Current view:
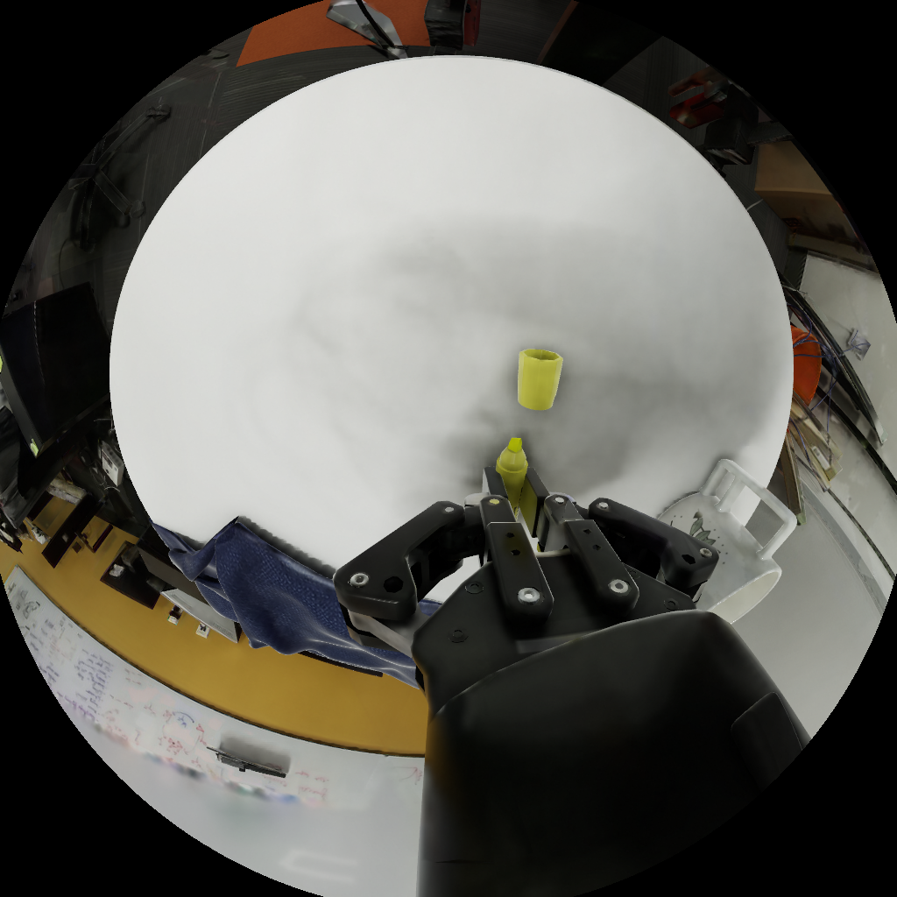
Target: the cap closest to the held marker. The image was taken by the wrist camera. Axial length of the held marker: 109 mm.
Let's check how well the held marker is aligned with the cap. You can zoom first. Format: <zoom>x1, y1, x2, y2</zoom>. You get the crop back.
<zoom>450, 360, 590, 500</zoom>
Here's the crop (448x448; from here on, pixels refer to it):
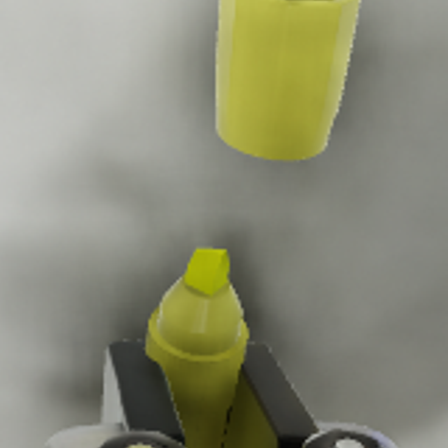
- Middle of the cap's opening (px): (271, 136)
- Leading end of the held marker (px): (214, 246)
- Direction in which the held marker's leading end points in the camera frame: [0.00, -0.80, -0.60]
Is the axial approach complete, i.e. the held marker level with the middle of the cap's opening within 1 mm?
No
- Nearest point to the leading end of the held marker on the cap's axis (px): (257, 232)
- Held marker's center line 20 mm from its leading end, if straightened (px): (199, 353)
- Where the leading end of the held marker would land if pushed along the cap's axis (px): (227, 147)
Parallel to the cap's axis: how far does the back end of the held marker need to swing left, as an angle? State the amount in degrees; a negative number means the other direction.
-0.7
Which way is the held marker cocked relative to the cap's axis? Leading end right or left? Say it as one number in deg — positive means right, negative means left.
0.7
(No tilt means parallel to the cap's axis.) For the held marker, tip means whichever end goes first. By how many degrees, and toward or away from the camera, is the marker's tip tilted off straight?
3.0 degrees, toward the camera.
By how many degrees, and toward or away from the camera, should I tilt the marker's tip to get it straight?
3.0 degrees, away from the camera.
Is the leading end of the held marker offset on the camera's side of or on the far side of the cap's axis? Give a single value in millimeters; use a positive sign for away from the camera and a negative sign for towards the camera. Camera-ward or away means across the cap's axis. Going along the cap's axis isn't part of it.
-6.0
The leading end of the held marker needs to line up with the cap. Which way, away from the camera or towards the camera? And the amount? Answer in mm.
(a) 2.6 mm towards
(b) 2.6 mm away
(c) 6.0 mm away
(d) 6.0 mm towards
c
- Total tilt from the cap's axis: 3.1 degrees
